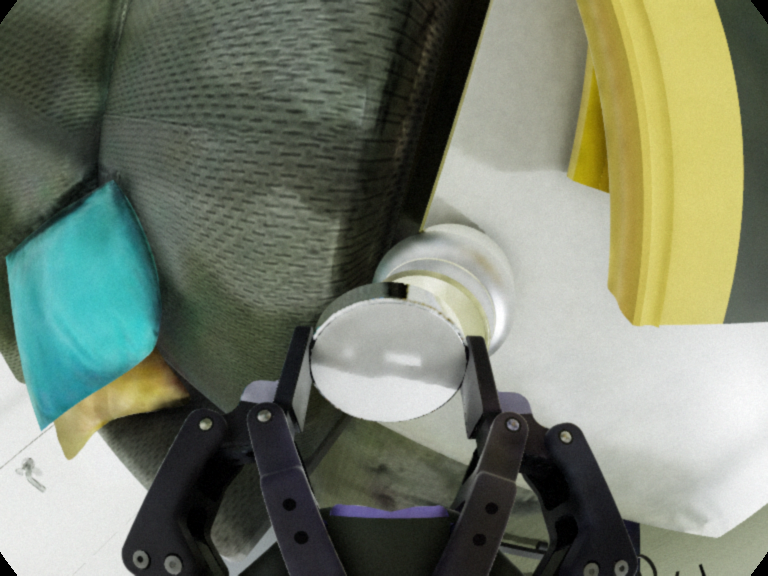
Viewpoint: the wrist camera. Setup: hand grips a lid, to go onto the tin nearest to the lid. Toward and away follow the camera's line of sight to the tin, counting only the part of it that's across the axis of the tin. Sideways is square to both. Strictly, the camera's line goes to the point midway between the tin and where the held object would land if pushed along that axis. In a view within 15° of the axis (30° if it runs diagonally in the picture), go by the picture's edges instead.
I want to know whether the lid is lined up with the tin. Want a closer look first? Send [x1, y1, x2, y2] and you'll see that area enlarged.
[290, 160, 540, 410]
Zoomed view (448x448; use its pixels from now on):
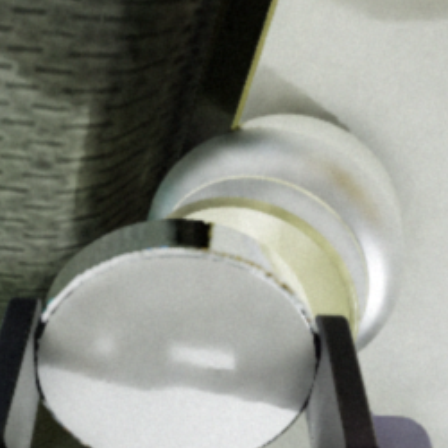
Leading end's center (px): (176, 341)
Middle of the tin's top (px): (240, 309)
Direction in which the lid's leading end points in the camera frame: [0.01, -0.44, 0.90]
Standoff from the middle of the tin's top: 19 mm
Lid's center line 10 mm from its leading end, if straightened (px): (158, 365)
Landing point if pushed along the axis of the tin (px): (205, 299)
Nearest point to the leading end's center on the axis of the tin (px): (214, 352)
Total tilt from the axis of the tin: 24 deg
